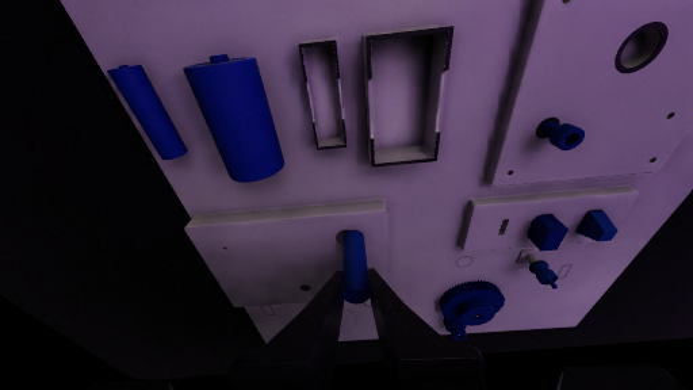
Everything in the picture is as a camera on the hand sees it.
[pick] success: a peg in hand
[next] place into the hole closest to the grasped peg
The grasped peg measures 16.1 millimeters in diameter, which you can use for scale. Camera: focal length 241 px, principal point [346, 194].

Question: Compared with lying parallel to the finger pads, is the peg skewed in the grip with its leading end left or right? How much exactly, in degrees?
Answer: 1° left

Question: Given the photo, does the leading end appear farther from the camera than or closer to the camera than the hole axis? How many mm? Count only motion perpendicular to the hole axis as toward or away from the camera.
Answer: 2.2 mm closer

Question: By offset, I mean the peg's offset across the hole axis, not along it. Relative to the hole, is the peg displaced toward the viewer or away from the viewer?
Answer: Toward the viewer

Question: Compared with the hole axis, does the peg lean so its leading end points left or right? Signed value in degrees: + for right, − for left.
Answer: 0

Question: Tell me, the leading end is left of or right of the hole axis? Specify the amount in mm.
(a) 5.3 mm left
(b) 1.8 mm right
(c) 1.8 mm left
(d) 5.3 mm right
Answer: d

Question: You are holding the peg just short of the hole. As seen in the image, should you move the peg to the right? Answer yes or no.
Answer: No

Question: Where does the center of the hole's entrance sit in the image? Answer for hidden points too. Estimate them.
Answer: [346, 238]

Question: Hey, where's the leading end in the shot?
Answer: [353, 237]

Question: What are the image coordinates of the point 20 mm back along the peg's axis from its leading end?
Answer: [354, 258]

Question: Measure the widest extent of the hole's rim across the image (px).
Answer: 22

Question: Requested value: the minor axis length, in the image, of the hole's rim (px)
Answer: 16

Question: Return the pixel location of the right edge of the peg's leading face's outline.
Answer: [364, 236]

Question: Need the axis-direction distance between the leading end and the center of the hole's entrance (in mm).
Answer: 1.7

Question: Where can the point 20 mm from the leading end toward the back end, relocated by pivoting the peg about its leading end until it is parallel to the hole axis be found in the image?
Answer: [354, 257]

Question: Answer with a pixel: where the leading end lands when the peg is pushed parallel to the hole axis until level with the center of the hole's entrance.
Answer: [353, 235]
